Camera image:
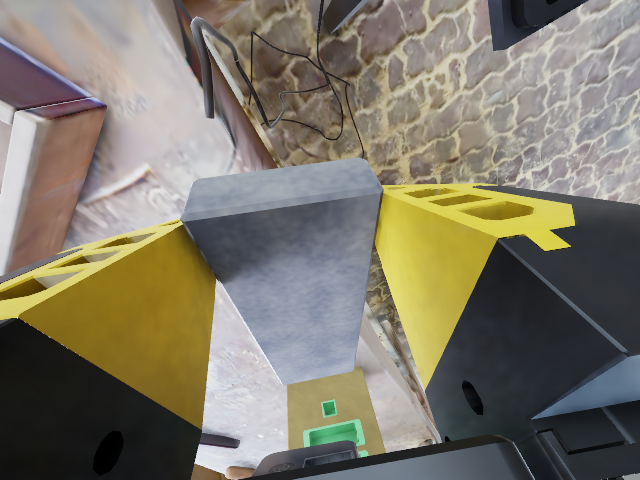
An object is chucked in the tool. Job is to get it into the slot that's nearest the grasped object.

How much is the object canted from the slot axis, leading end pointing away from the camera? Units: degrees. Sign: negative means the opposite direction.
13.4
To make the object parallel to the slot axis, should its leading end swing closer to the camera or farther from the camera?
closer
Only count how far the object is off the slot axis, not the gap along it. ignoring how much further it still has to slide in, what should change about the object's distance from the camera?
make it farther
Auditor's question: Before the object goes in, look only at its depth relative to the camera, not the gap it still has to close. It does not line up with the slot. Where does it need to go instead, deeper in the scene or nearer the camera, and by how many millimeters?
Deeper in the scene, 7.4 mm
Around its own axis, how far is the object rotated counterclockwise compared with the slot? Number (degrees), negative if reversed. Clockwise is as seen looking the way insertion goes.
0.8
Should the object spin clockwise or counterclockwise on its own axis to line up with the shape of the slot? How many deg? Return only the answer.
clockwise, 0.8°
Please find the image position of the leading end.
[316, 365]
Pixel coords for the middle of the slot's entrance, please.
[333, 437]
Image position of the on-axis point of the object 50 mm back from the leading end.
[311, 341]
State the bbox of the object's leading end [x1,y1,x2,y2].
[280, 346, 354, 386]
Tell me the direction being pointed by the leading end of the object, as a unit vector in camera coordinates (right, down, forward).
[0.05, 0.68, 0.73]
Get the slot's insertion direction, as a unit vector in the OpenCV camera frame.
[0.12, 0.82, 0.56]
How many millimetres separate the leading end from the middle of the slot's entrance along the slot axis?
Unclear from this far: probably 143 to 184 mm. A closer look would settle it.
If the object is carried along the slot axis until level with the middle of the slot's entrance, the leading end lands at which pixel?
[335, 444]
